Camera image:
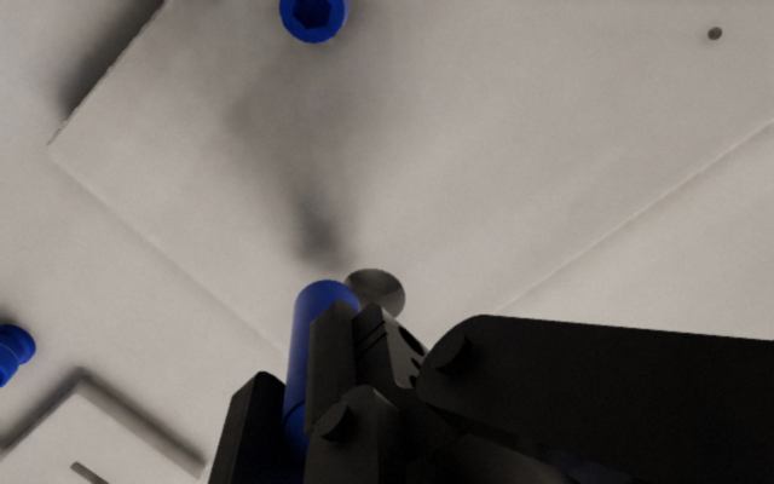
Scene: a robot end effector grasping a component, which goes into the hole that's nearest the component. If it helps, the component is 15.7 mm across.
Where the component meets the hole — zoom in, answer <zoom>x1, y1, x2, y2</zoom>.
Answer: <zoom>210, 110, 460, 360</zoom>
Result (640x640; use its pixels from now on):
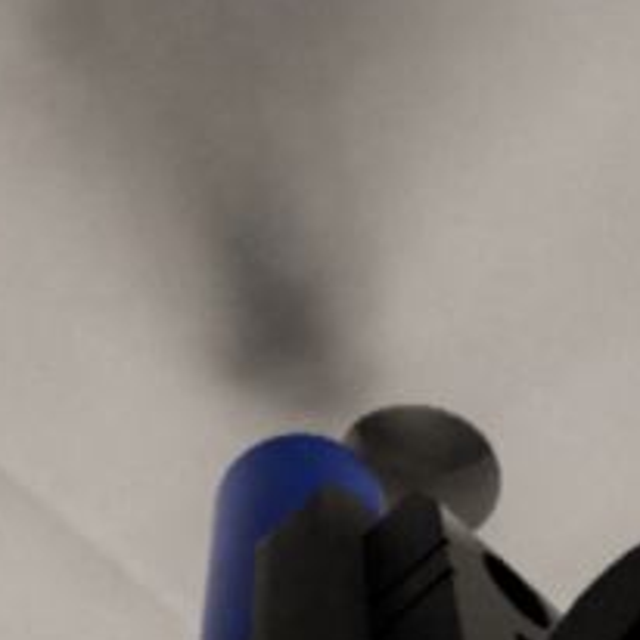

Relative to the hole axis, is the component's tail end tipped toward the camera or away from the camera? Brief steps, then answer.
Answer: Leading end at x=299, y=509
10 mm back along its center line: x=299, y=558
If it were straight, that would be at x=281, y=573
The difference has a component of 16.4 px toward the camera
At about 9.15 px/mm, that's 16.4 / 9.15 = 1.8 mm
Its tail end leans asin(1.8 / 10) = 10° that way, so its leading end points away from the camera
So: toward

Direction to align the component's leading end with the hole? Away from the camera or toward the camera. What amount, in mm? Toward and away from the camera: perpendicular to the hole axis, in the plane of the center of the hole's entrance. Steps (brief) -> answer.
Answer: Leading end at x=299, y=509, hole at x=415, y=478
Gap along the axis ≈ 11.5 mm
Pushed straight in, it lands at x=318, y=444
Its miss has a component of 11.4 px toward the camera
Scale that way ≈ 8.42 px/mm
Offset = 11.4 / 8.42 = 1.4 mm
So: 1.4 mm away

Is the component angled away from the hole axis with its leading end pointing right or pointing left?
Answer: left
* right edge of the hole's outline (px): x=498, y=497
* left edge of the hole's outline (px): x=332, y=459
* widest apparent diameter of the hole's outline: 169 px
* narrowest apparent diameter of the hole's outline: 140 px
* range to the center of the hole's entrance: 17.0 cm
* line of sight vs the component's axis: 26°
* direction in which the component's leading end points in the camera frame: [-0.09, -0.34, 0.94]
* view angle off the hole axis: 34°
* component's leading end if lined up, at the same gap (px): x=403, y=544
